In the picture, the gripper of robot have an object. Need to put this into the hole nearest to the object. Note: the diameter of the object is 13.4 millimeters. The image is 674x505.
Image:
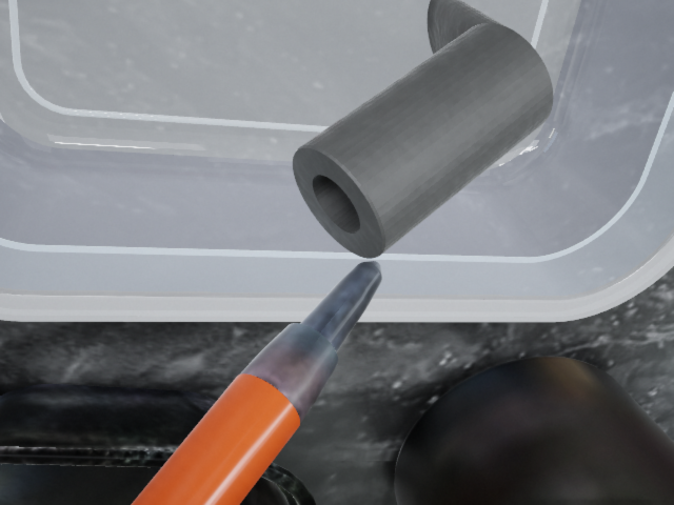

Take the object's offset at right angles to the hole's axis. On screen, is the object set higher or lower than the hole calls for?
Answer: lower
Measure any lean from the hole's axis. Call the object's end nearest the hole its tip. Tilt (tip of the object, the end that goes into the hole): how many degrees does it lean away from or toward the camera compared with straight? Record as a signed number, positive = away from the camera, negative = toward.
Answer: 14°
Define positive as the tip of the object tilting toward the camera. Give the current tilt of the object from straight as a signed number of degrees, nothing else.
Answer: -14
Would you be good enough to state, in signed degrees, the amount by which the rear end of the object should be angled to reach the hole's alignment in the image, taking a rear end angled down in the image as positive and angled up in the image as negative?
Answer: -9°
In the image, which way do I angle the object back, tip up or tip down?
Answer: Tip down
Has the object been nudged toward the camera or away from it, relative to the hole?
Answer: Toward it
